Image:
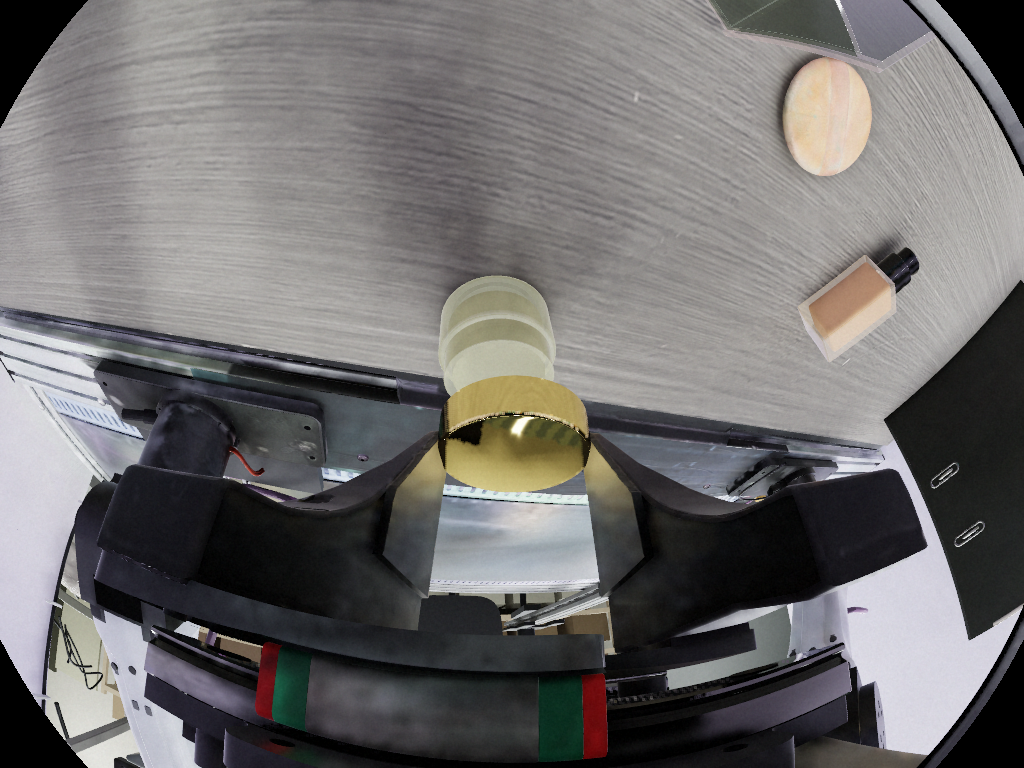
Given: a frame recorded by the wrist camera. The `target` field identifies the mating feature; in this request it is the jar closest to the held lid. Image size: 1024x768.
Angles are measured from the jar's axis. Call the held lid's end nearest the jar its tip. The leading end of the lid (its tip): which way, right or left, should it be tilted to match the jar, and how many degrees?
Left, 4°
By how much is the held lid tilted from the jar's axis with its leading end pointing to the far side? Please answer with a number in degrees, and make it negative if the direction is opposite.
0
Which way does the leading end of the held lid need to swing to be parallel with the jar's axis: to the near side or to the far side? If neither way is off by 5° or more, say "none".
none
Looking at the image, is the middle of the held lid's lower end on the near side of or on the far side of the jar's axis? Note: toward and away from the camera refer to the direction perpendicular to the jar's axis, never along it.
near side
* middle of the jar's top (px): (499, 380)
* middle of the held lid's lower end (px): (513, 424)
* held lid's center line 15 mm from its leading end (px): (514, 458)
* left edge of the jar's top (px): (443, 385)
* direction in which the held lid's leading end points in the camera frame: [-0.01, -0.75, 0.66]
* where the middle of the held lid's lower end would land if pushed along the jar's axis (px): (508, 371)
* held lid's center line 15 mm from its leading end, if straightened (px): (517, 458)
